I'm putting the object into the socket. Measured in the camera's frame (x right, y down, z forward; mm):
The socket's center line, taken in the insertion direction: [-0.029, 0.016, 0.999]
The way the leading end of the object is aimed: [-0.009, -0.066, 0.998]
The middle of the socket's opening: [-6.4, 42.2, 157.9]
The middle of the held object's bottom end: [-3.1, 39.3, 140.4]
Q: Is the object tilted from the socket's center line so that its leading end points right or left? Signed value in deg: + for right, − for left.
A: 1

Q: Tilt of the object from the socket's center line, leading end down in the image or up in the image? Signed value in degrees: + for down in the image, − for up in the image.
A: -5

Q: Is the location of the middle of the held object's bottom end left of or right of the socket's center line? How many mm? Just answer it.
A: right, 2.8 mm

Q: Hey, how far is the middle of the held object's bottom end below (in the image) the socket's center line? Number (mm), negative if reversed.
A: -2.6
